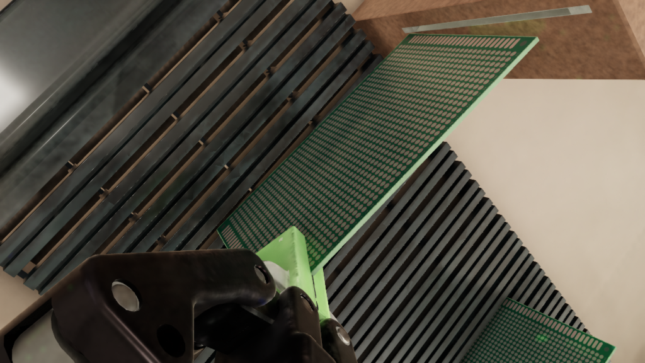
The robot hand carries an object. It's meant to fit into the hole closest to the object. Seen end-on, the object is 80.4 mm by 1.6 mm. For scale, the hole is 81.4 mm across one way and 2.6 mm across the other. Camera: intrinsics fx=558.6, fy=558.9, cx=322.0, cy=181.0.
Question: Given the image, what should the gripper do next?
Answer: Swing the object's back end 3.8° to the right and 7.2° toward the viewer, pivoting on its leading end. Move the object 0.8 mm to the right. Then push it straight in.
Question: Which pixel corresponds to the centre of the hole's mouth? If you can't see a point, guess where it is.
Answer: (478, 21)
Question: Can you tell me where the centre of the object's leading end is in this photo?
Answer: (463, 36)
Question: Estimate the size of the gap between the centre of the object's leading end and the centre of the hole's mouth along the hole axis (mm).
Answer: 8.8
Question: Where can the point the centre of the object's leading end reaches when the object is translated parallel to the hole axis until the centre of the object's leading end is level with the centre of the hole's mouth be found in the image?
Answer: (477, 20)
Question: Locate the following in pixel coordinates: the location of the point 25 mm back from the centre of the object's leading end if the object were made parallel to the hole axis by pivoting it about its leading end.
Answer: (423, 82)
